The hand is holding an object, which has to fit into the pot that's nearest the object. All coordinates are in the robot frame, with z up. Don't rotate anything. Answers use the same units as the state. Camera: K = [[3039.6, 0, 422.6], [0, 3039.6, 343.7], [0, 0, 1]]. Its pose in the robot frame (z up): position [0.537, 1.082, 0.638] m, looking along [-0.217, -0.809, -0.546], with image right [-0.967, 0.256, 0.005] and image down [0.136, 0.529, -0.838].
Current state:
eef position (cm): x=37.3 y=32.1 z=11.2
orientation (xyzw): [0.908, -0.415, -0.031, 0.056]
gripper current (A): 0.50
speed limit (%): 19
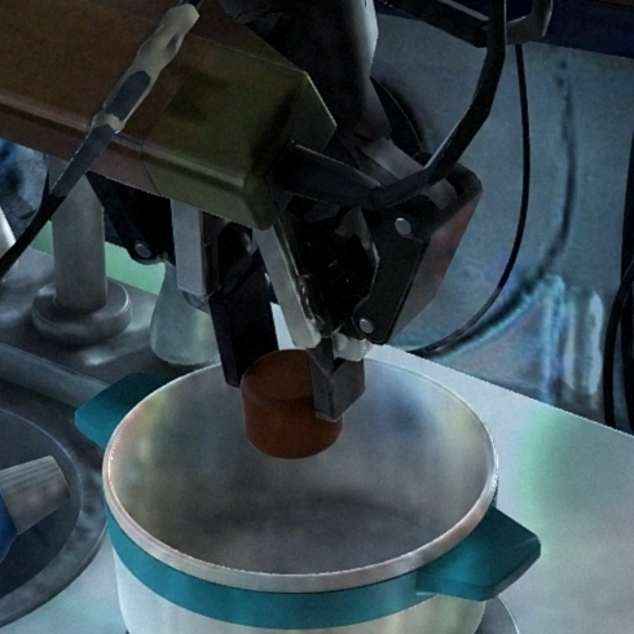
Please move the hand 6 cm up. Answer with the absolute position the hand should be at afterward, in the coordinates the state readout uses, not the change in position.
x=37.3 y=32.1 z=17.2

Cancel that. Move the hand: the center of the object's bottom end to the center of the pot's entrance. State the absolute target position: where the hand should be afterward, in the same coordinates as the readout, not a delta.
x=37.2 y=32.1 z=10.2
